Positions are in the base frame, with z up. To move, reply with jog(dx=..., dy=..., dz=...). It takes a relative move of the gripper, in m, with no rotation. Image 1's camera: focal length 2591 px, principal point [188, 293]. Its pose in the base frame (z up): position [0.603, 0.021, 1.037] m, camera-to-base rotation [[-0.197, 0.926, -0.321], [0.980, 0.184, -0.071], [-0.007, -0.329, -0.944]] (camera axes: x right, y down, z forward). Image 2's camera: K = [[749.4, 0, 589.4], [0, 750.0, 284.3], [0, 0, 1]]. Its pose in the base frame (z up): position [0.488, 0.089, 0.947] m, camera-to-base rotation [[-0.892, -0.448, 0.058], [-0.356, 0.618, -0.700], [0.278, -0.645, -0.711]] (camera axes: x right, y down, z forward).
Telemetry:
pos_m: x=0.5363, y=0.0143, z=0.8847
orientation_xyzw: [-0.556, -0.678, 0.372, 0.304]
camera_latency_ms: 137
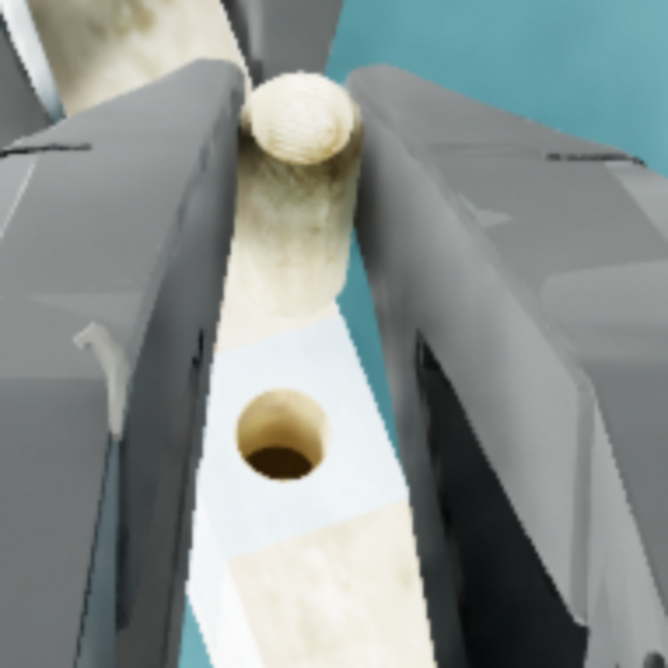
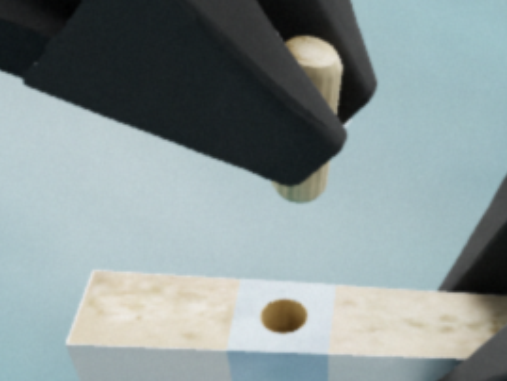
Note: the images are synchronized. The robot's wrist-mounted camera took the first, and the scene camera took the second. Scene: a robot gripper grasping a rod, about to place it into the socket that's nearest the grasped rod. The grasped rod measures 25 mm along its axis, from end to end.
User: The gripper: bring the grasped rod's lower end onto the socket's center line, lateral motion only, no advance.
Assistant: jog(dx=0.0023, dy=0.0009, dz=0.0000)

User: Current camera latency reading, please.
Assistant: 137 ms

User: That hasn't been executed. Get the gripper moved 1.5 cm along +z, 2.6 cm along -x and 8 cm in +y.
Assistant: jog(dx=-0.0260, dy=0.0800, dz=0.0150)
